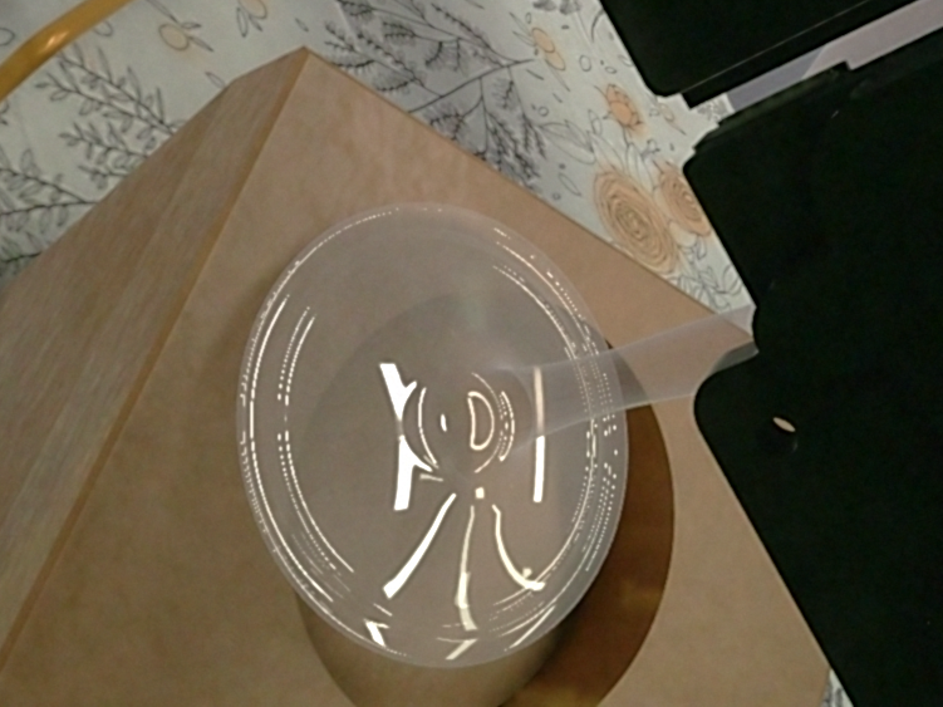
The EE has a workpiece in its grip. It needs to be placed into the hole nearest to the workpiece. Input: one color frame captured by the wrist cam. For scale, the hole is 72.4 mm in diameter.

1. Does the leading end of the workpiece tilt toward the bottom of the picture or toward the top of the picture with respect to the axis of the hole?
down

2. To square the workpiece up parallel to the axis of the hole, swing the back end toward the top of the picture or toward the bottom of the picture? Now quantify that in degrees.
down, 7°
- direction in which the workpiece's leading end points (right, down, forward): [-0.60, 0.29, 0.74]
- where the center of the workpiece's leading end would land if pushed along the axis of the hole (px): (417, 426)
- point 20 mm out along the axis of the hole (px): (565, 519)
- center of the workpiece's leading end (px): (442, 426)
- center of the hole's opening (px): (495, 515)
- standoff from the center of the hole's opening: 8 mm

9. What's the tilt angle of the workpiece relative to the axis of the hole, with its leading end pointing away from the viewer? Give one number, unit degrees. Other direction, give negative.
-3

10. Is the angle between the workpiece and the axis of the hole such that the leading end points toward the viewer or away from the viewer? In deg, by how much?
toward, 3°

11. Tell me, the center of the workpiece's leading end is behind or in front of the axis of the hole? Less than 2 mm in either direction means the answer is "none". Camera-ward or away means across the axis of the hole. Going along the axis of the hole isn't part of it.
in front

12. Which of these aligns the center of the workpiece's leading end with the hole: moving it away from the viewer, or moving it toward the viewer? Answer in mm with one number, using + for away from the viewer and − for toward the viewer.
+15
